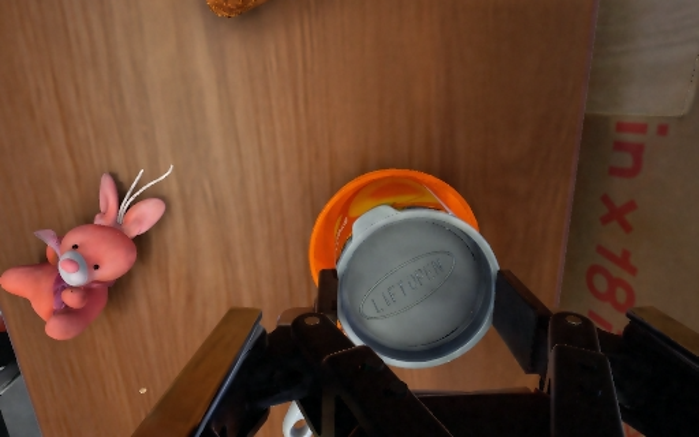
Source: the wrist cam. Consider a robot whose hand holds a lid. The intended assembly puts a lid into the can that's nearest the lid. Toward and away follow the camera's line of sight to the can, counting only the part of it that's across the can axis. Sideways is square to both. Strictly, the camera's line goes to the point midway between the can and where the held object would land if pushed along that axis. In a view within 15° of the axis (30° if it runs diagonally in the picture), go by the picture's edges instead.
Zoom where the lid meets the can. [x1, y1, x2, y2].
[260, 160, 490, 390]
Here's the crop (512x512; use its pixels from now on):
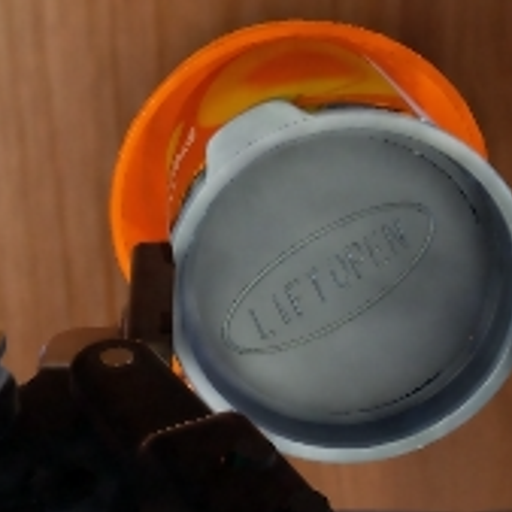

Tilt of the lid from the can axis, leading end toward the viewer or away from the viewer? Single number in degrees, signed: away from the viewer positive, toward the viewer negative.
5.7

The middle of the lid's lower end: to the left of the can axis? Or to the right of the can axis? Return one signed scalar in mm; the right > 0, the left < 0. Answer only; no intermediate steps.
0.2
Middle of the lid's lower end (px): (340, 276)
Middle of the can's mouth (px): (328, 250)
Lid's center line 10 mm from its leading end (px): (350, 297)
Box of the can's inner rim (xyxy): [176, 103, 482, 386]
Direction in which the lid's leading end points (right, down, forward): [-0.03, -0.20, 0.98]
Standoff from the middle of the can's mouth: 12.2 mm
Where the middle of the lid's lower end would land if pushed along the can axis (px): (329, 248)
